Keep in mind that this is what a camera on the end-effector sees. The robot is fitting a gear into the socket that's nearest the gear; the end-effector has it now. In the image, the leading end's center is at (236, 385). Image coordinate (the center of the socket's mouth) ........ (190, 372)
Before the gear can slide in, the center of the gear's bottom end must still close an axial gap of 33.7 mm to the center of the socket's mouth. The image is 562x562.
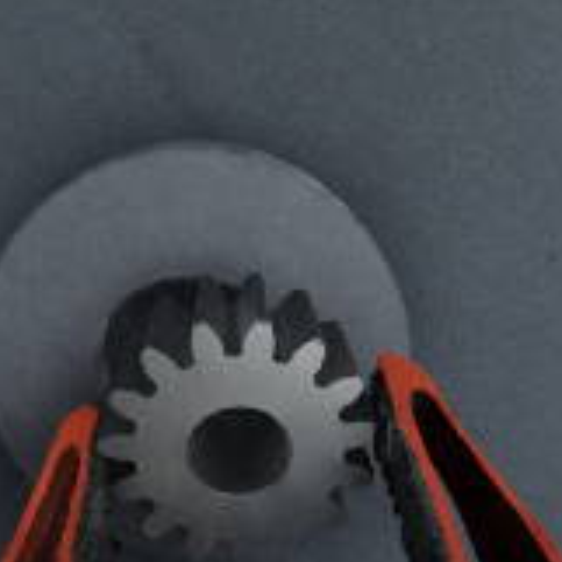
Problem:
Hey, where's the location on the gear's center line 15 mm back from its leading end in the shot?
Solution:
(238, 423)
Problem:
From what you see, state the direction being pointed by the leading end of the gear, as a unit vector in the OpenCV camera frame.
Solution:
[-0.02, -0.19, 0.98]
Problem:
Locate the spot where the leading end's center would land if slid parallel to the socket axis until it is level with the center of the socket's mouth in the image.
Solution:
(237, 326)
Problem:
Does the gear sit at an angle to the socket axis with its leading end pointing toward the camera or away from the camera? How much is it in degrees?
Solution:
1° toward
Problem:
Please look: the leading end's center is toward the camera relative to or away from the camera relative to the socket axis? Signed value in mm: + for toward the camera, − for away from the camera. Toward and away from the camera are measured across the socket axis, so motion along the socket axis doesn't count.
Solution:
11.5
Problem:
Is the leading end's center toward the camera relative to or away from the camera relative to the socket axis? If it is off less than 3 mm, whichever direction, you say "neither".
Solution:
toward
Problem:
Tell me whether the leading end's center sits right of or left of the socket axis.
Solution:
right
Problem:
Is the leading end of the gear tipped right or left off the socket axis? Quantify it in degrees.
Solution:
1° left
